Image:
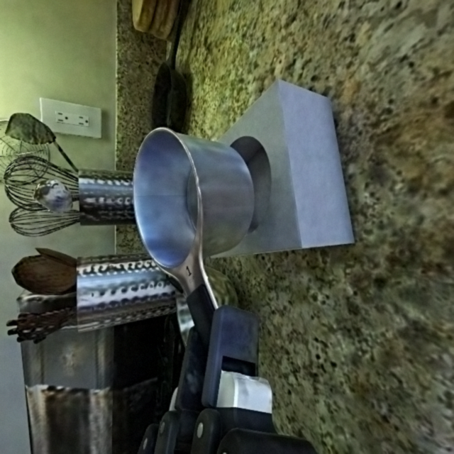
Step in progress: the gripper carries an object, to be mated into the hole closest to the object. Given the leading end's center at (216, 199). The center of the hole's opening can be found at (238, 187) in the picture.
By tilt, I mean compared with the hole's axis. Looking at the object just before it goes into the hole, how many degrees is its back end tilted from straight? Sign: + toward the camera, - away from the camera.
+12°

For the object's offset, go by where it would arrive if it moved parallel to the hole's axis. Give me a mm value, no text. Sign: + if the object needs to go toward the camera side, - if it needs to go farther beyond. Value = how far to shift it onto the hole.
-13.7

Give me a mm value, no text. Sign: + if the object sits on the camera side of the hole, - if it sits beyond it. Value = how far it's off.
13.7

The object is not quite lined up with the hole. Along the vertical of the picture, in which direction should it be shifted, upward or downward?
Upward

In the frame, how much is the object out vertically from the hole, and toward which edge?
10.0 mm, toward the bottom edge

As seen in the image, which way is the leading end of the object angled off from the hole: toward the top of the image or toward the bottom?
top

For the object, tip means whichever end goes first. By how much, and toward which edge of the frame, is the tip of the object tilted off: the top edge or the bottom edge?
3° toward the top edge
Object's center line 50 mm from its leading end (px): (153, 201)
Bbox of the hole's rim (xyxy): [216, 136, 271, 236]
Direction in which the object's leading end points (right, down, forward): [0.74, -0.11, 0.66]
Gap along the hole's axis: 28.7 mm
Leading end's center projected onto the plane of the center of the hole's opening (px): (247, 200)
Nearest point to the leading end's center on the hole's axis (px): (208, 185)
